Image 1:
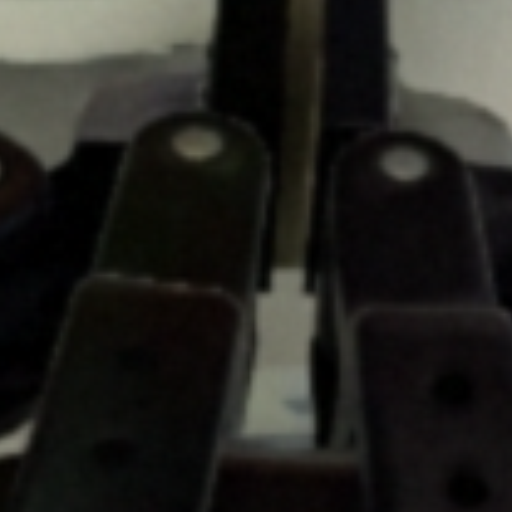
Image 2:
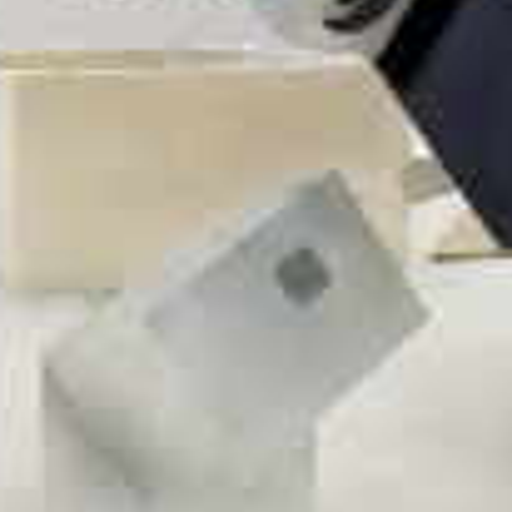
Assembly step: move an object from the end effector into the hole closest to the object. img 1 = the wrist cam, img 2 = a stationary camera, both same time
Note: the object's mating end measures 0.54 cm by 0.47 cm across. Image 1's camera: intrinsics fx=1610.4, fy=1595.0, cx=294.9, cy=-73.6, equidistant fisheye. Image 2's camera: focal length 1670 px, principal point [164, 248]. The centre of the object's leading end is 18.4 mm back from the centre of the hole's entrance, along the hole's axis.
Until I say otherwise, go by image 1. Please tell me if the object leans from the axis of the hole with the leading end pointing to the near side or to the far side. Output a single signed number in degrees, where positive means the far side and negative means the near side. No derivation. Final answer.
-1

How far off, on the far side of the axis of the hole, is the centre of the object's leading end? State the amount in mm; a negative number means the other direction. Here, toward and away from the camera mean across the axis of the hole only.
-6.8

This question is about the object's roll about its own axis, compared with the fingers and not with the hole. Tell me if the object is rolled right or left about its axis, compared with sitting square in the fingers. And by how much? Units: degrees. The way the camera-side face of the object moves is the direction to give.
Right, 12°
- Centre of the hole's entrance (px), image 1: [314, 405]
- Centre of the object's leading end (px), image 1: [285, 265]
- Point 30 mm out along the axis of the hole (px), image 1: [337, 155]
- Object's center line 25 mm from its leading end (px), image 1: [305, 40]
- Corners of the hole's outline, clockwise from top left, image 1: [276, 399], [329, 395], [352, 412], [298, 416]
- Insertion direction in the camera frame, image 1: [-0.09, 1.00, 0.03]
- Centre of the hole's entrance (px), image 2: [303, 276]
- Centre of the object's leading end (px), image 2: [416, 181]
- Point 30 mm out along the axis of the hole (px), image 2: [464, 221]
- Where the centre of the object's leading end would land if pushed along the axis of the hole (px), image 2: [323, 217]
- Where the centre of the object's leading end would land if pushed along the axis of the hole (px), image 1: [271, 421]
